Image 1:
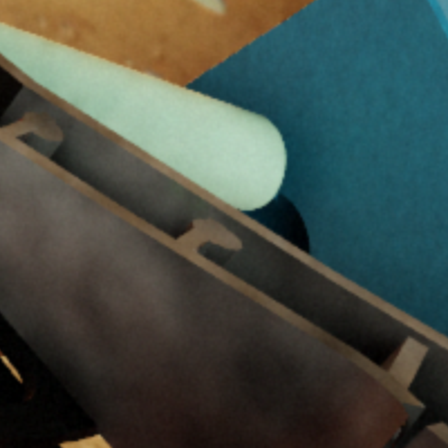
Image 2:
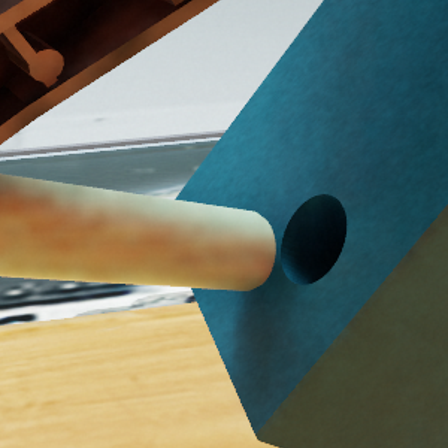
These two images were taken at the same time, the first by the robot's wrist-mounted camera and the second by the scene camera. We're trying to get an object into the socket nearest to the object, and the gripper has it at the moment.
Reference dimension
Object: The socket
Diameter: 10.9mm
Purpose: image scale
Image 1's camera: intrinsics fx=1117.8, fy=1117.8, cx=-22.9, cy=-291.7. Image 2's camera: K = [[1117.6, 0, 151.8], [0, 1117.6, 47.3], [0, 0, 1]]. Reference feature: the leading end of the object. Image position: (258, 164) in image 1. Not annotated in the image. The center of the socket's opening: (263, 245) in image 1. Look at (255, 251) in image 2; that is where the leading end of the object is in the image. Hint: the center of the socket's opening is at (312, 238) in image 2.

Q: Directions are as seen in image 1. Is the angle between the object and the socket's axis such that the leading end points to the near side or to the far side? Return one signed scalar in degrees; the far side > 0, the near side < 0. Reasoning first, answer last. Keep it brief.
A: Leading end at (258, 164)
20 mm back along its center line: (98, 114)
If it were straight, that would be at (125, 141)
The difference has a component of 33.0 px to the far side
At about 7.74 px/mm, that's 33.0 / 7.74 = 4.3 mm
Its back end leans asin(4.3 / 20) = 12° that way, so its leading end points to the near side
=> -12

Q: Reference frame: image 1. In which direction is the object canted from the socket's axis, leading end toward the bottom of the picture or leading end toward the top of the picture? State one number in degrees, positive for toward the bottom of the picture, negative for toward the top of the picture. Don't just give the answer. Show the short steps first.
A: Leading end at (258, 164)
20 mm back along its center line: (98, 114)
If it were straight, that would be at (125, 141)
The difference has a component of 24.7 px toward the top of the picture
At about 11.24 px/mm, that's 24.7 / 11.24 = 2.2 mm
Its back end leans asin(2.2 / 20) = 6° that way, so its leading end points toward the bottom of the picture
=> 6

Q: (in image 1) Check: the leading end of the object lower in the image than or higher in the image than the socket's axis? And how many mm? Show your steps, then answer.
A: Leading end at (258, 164), socket at (263, 245)
Gap along the axis ≈ 2.1 mm
Pushed straight in, it lands at (271, 166)
Its miss has a component of 80.1 px toward the top of the picture
Scale that way ≈ 10.58 px/mm
Offset = 80.1 / 10.58 = 7.6 mm
=> 7.6 mm higher
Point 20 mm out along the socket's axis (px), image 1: (129, 231)
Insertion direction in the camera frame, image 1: [0.76, 0.34, 0.56]
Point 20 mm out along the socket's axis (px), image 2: (178, 178)
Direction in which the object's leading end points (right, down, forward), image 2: [0.84, 0.18, 0.51]
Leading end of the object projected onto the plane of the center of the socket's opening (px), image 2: (268, 257)

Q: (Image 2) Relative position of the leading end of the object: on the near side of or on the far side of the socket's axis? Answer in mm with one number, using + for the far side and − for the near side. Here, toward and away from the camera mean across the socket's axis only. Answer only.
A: 6.4

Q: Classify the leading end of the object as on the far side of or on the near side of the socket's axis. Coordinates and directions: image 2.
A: Far side
